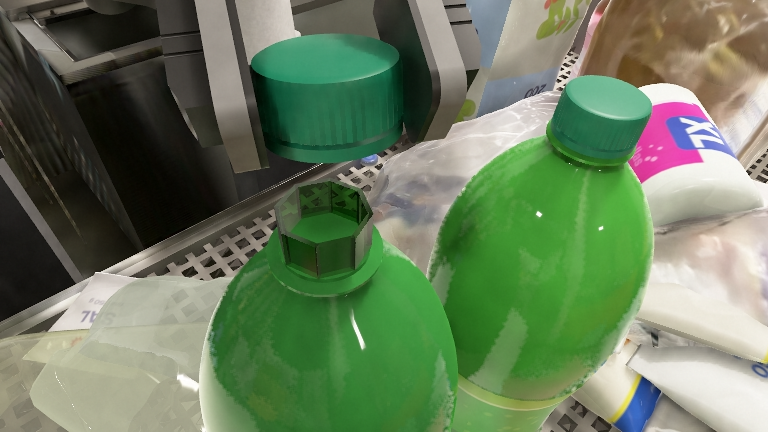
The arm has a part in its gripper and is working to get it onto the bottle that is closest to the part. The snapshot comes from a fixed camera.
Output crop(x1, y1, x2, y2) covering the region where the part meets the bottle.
crop(200, 0, 530, 330)
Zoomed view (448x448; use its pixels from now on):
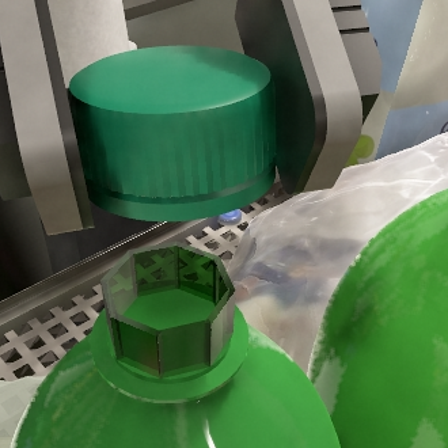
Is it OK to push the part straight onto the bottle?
No. Tilt the part's rear end 3° right and 9° to the near side, pivoting on its lower end. Shift the part 3 mm left and 1 mm to the far side. Then push it straight on.
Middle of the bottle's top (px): (168, 285)
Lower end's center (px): (179, 173)
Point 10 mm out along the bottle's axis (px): (166, 246)
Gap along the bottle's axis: 27 mm
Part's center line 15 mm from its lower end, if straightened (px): (177, 88)
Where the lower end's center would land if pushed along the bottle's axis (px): (183, 288)
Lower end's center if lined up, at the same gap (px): (161, 170)
